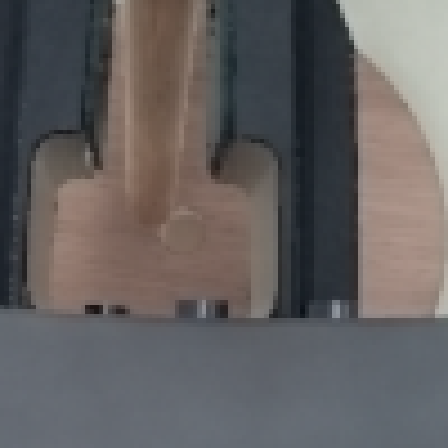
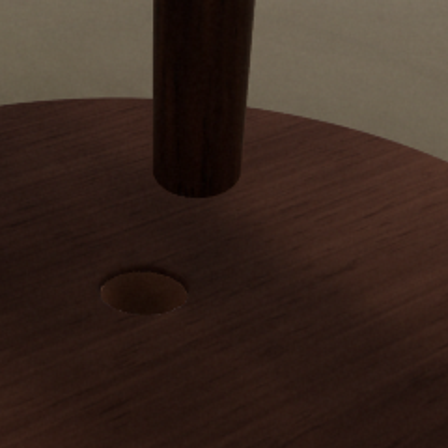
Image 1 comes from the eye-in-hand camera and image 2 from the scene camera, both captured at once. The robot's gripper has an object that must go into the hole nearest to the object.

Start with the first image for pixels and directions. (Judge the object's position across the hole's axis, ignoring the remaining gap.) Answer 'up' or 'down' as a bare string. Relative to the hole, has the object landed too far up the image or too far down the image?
up
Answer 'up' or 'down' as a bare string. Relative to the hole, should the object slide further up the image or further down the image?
down
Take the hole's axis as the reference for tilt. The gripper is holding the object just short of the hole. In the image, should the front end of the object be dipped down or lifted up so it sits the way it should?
up
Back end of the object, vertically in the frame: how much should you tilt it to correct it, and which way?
5°, down
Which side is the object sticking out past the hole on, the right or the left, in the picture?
left
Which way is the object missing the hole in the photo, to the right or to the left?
It's missing it to the left.
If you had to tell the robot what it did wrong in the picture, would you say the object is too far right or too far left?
I'd say it's too far left.
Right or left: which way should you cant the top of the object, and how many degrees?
Left, 9 degrees
